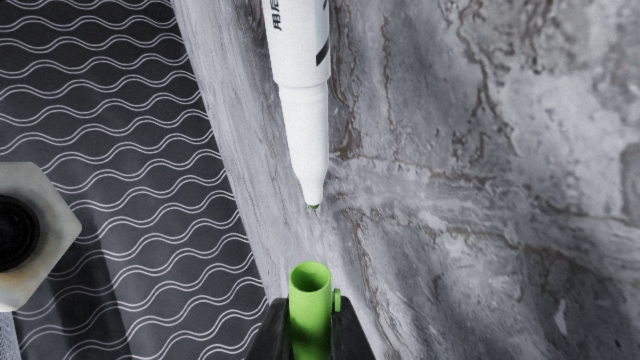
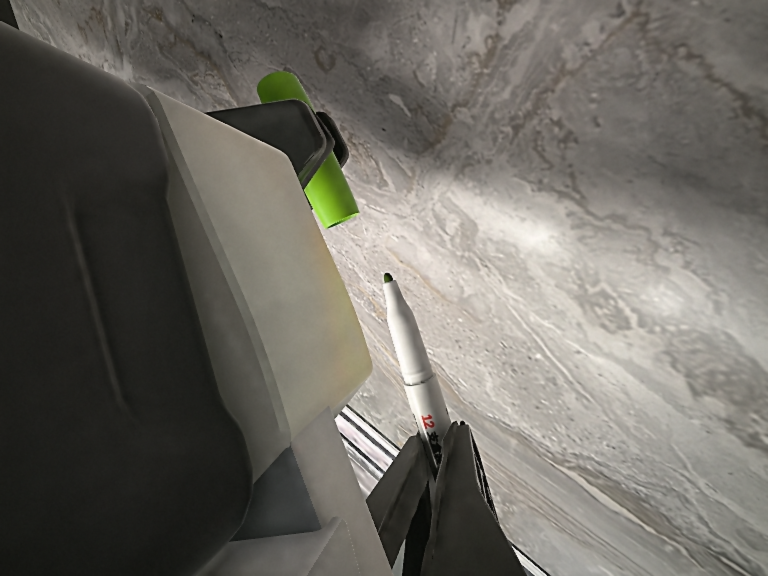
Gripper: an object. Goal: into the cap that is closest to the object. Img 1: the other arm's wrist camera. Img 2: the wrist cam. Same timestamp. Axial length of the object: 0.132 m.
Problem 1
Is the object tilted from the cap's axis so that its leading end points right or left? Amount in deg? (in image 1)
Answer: right, 3°
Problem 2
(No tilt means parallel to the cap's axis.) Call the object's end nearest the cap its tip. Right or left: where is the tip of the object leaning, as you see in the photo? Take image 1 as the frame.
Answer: right
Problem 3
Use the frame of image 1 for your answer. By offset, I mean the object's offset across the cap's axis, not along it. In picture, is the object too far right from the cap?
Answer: Yes
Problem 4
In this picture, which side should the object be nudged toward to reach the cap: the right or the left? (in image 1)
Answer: It should be nudged toward the left.
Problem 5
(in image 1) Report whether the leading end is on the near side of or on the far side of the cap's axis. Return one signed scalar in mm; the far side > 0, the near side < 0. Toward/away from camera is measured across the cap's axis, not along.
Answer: 4.6
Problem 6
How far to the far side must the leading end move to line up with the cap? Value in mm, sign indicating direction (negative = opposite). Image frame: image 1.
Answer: -4.6
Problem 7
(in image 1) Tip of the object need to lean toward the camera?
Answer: Yes
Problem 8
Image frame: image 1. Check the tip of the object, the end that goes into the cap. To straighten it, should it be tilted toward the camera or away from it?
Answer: Toward the camera
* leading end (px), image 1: [314, 208]
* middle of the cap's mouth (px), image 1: [309, 276]
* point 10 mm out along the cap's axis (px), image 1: [309, 248]
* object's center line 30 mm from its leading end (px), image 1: [303, 89]
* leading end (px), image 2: [386, 272]
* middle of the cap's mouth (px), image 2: [342, 220]
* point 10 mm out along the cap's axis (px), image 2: [358, 253]
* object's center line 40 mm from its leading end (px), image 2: [427, 402]
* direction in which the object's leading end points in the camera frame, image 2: [-0.30, -0.95, -0.08]
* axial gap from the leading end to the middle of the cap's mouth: 18.5 mm
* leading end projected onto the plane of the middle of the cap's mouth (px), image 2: [358, 213]
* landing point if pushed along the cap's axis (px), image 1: [315, 262]
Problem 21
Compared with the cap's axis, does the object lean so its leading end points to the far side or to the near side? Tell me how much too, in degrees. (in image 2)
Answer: far side, 1°
